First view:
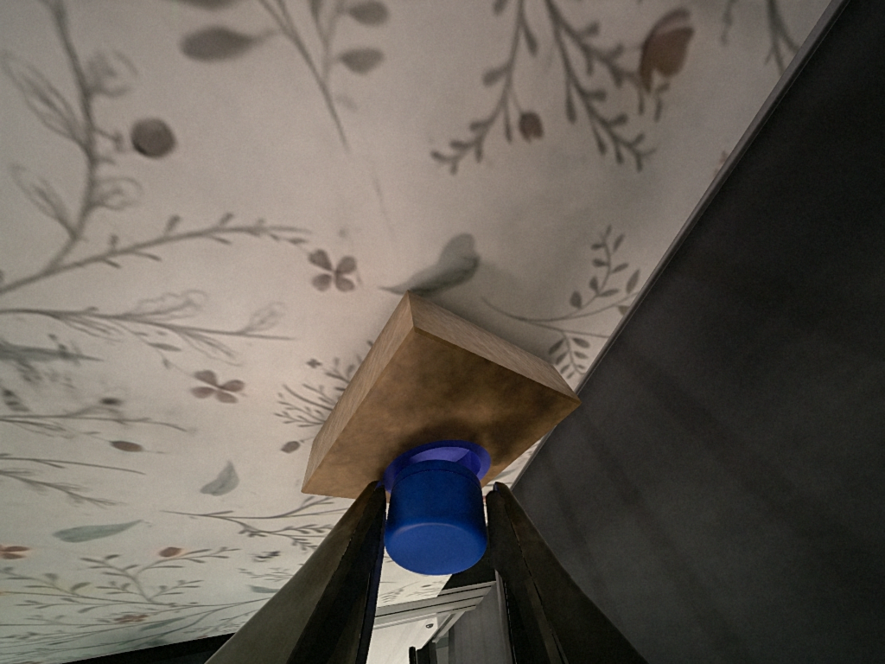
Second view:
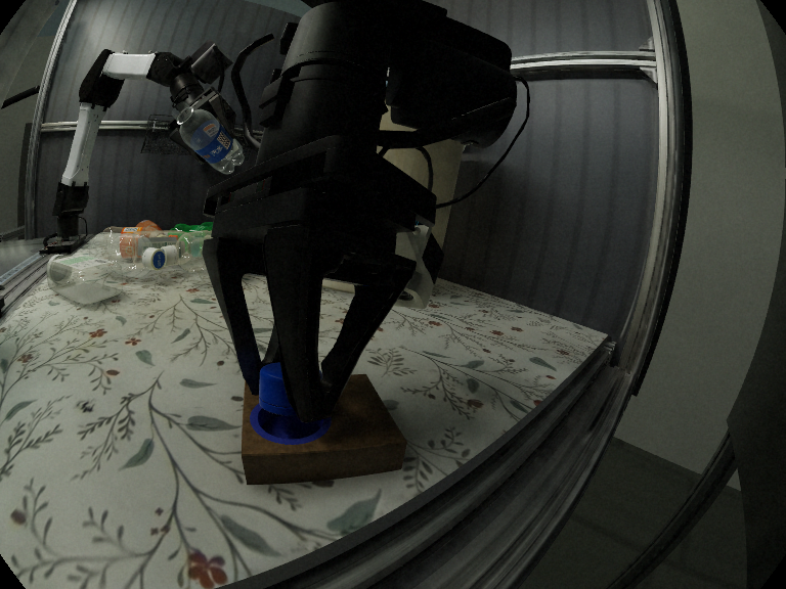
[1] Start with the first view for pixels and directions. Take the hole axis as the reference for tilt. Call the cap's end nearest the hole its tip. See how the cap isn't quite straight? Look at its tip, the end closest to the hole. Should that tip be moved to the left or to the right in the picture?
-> Left

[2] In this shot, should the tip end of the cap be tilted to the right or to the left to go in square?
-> It should be tilted to the left.

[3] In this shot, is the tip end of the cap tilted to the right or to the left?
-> It's tilted to the right.

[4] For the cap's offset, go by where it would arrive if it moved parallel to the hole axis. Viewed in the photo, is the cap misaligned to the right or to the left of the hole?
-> Left

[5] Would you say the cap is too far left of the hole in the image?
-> Yes

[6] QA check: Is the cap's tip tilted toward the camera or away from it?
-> The tip is tilted 11° away from the camera.

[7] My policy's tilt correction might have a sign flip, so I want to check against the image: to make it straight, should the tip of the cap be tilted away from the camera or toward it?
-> The tip should be tilted toward the camera.

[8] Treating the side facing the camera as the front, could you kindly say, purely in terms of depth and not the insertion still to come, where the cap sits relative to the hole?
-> In front of it

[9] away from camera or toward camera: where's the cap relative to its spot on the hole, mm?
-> toward camera, 1.7 mm

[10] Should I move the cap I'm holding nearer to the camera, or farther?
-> I should move it farther.
